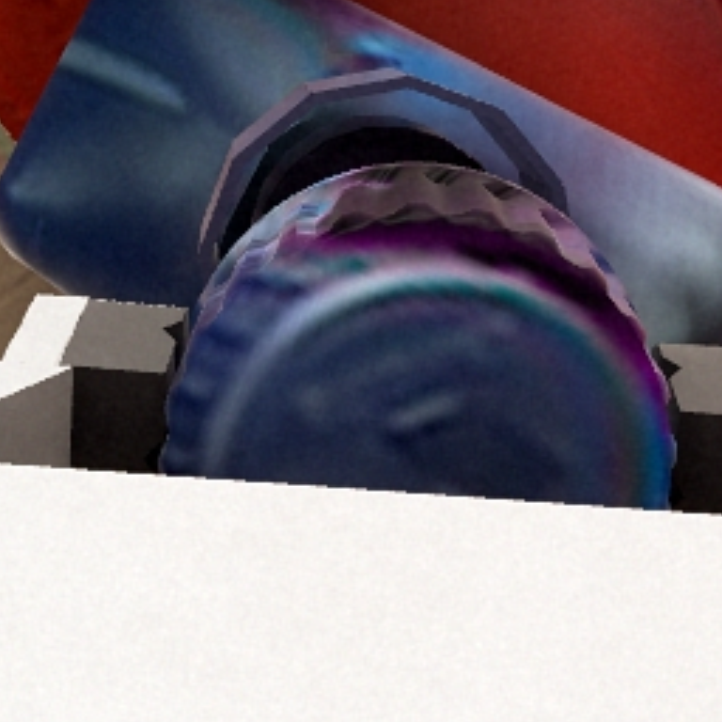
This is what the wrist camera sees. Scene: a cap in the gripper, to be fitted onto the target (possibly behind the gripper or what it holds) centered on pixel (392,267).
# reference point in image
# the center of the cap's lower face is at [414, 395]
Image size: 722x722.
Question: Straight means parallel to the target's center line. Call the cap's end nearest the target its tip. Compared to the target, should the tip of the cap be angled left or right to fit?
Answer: Left.

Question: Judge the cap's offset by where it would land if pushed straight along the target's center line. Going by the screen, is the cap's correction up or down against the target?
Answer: The correction is up on the screen.

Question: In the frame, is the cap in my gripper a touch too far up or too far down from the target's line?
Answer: down
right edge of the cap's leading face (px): [646, 392]
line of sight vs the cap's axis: 14°
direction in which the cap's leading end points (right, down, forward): [-0.06, -0.06, 1.00]

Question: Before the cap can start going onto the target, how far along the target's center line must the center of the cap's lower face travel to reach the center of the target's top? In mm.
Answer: Can't tell exactly from nearly end-on: about 0 to 17 mm. A look from the side would settle it.
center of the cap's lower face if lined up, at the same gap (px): [405, 288]
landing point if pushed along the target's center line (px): [401, 366]
